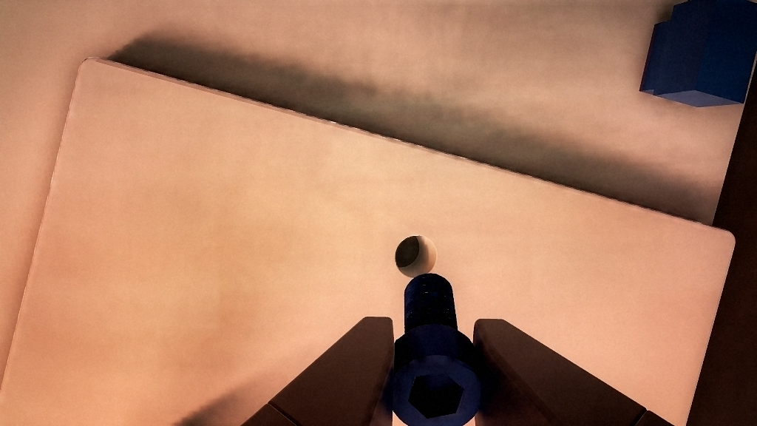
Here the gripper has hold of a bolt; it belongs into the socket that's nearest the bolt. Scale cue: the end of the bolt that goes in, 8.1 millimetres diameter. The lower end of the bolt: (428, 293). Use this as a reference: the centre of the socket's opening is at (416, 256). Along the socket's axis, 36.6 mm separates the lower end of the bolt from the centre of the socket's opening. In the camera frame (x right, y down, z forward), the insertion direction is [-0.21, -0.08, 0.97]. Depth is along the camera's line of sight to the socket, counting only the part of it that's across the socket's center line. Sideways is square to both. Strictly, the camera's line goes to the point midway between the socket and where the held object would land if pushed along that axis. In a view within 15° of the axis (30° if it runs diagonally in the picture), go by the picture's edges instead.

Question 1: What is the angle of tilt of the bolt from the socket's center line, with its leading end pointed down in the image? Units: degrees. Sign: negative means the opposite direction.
-22

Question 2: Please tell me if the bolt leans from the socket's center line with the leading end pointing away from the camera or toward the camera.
Away

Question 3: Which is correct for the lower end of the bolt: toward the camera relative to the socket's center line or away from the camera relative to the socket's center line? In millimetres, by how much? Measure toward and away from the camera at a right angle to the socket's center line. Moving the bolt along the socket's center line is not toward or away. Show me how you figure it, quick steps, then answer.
Leading end at (428, 293), socket at (416, 256)
Gap along the axis ≈ 36.6 mm
Pushed straight in, it lands at (382, 261)
Its miss has a component of 26.7 px toward the camera
Scale that way ≈ 4.51 px/mm
Offset = 26.7 / 4.51 = 5.9 mm
So: Toward, 5.9 mm

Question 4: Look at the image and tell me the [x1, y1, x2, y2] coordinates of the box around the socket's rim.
[395, 236, 435, 276]

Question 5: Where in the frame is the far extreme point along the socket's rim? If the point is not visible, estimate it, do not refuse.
(433, 267)

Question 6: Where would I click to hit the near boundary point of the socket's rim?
(398, 245)

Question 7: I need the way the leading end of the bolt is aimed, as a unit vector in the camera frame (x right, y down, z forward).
[0.03, -0.38, 0.92]

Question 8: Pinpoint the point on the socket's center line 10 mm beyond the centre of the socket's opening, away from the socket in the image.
(428, 263)

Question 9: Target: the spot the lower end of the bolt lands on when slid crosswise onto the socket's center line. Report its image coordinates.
(471, 287)
